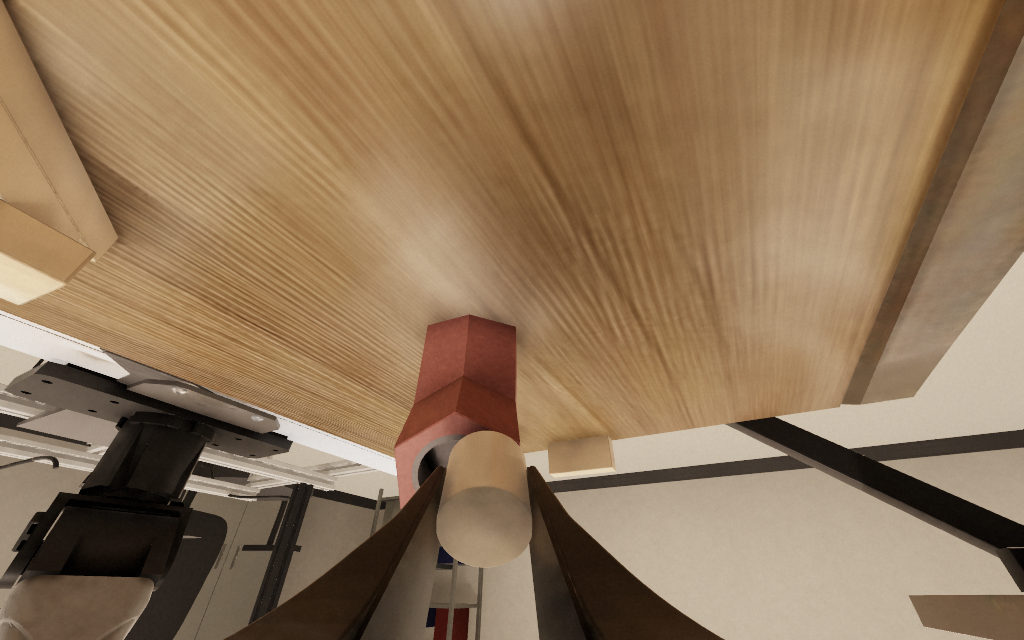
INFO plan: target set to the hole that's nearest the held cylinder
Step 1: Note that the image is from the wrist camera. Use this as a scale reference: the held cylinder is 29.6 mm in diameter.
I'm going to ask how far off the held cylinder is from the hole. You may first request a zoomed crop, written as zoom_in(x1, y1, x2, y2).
zoom_in(350, 350, 590, 590)
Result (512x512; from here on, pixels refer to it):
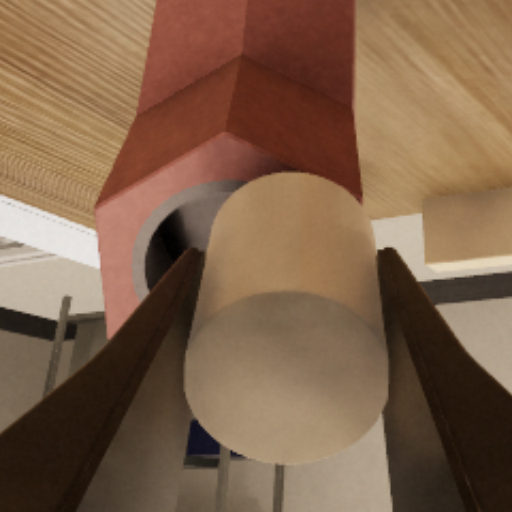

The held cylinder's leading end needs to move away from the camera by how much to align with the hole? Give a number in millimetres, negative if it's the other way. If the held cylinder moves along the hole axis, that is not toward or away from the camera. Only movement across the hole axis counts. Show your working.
Leading end at [293, 245], hole at [233, 270]
Gap along the axis ≈ 7.2 mm
Pushed straight in, it lands at [294, 221]
Its miss has a component of 53.6 px nearer to the camera
Scale that way ≈ 4.72 px/mm
Offset = 53.6 / 4.72 = 11.4 mm
Answer: 11.4
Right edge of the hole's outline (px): [321, 276]
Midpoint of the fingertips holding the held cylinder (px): [285, 263]
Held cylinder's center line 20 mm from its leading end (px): [289, 327]
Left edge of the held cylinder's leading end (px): [208, 239]
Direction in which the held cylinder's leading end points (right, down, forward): [-0.03, -0.25, 0.97]
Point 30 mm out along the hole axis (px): [214, 399]
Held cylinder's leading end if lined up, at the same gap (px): [229, 296]
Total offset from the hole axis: 15.4 mm
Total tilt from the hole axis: 1 degree
